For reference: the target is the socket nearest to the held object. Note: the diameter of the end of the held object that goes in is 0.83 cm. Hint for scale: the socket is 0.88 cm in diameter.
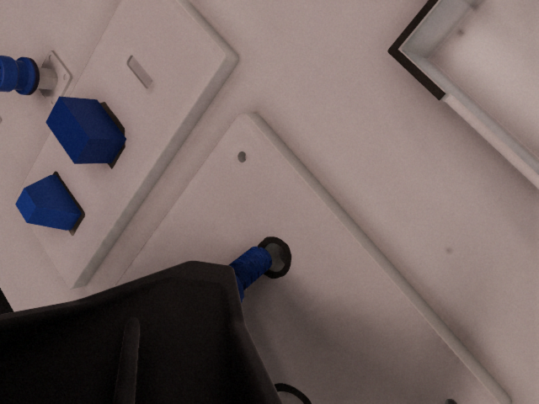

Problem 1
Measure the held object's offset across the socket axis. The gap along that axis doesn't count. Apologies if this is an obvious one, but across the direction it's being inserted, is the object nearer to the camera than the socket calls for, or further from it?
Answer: further

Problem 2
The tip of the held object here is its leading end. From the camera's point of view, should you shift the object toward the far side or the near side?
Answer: The near side

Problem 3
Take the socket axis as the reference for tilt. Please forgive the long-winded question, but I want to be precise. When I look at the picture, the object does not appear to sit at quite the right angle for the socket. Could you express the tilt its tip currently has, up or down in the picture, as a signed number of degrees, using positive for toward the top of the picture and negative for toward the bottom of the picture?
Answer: +14.6°

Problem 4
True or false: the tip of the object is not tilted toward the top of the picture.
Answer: False

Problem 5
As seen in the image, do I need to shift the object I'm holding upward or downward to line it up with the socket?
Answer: downward

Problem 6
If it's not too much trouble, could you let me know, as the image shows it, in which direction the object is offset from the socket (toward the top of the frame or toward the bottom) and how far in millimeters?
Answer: Toward the top of the frame, 1 mm

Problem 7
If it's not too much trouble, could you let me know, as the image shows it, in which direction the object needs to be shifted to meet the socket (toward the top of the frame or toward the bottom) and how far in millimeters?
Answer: Toward the bottom of the frame, 1 mm
